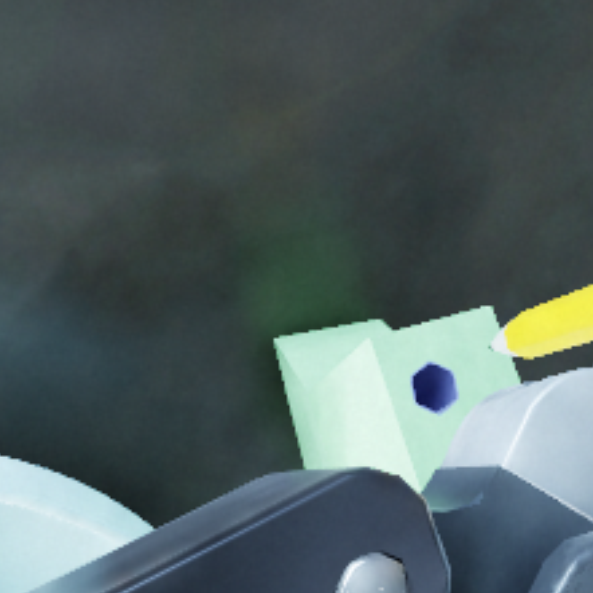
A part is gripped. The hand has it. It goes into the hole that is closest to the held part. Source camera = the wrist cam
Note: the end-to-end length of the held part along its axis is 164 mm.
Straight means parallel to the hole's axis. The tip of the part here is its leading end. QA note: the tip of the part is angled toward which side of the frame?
Right
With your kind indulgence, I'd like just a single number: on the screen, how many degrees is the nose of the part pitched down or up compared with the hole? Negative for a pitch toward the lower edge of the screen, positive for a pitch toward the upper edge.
+12°
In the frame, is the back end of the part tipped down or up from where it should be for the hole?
down
